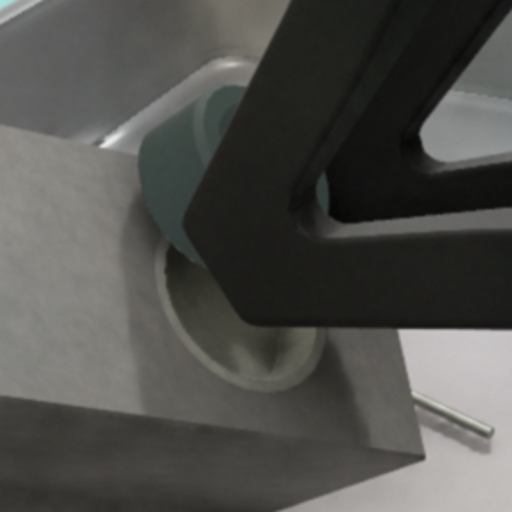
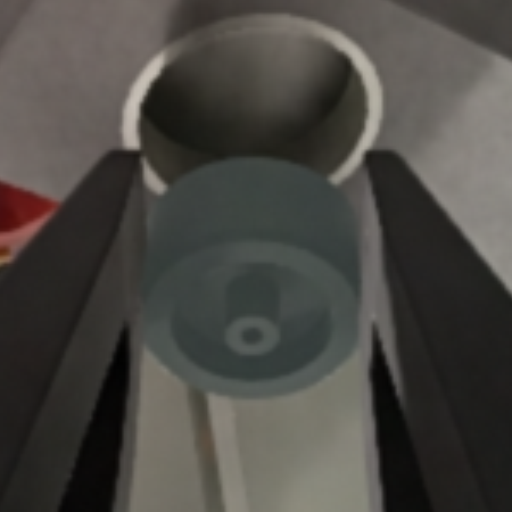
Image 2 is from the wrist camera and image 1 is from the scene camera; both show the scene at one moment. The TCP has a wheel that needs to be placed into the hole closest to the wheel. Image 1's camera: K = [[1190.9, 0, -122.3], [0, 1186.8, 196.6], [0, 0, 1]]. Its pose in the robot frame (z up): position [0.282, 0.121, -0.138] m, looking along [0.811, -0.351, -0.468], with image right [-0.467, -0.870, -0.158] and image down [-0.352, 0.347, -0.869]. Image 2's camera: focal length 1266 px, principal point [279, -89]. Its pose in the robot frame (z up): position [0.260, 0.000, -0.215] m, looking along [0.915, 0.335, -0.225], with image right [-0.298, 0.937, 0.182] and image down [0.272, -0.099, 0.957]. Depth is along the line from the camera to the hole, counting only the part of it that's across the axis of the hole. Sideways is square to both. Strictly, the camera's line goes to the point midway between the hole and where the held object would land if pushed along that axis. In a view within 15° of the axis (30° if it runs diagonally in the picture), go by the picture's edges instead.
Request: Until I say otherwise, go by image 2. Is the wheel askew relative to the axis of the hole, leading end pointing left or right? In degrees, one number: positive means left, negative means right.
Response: -7.6
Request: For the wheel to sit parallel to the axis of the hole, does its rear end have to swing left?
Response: no
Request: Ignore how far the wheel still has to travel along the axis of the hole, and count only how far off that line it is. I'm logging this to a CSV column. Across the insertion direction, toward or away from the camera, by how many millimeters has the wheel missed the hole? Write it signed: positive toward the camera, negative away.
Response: -12
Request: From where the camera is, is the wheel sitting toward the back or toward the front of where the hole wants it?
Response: back
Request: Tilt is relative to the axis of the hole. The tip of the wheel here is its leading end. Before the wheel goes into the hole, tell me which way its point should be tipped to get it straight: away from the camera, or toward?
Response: Toward
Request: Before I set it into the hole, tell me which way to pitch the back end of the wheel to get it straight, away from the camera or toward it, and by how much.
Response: Away from the camera by 4.0°
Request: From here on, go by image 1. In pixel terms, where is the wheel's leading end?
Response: [200, 199]
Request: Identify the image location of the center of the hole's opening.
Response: [242, 294]
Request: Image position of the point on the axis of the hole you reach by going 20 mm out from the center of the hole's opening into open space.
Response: [357, 225]
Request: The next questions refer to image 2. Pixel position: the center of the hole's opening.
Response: [254, 121]
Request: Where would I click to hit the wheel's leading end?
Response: [253, 237]
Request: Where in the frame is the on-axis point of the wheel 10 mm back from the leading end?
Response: [252, 314]
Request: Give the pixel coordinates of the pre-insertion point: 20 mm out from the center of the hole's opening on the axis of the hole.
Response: [287, 282]
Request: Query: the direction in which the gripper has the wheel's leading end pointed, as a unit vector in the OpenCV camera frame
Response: [-0.01, -0.47, 0.88]
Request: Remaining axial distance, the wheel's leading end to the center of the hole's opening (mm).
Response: 3 mm
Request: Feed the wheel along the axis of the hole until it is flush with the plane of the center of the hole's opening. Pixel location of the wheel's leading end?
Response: [249, 217]
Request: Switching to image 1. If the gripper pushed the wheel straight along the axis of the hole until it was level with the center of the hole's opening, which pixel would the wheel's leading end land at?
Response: [187, 209]
